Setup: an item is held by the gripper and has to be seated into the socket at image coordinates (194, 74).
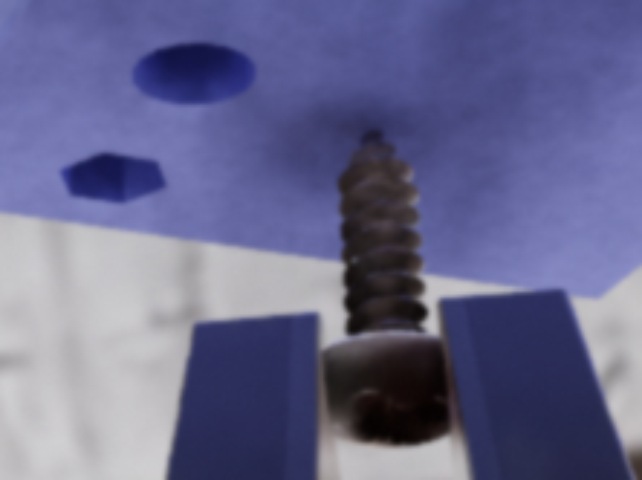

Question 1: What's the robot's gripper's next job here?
Swing the item's back end 5° to the far side, pivoting on its leading end. Move the item 0.93 cm left and 0.73 cm to the near side. Then push it straight in.

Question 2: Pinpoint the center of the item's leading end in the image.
x=372, y=135

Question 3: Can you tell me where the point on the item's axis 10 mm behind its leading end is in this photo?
x=382, y=300

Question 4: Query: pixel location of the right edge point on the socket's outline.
x=257, y=71

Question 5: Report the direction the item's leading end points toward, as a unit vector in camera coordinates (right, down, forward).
[0.00, -0.77, 0.63]

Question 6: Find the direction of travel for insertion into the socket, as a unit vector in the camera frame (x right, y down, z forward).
[-0.02, -0.82, 0.57]

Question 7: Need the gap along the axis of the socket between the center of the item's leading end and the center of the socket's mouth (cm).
0.02

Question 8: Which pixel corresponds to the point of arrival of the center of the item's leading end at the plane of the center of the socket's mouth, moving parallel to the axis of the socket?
x=372, y=132

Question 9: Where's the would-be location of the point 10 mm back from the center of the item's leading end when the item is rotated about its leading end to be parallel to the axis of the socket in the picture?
x=386, y=307

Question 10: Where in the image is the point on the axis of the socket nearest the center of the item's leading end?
x=194, y=78

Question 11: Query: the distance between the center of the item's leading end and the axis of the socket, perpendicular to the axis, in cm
1.18
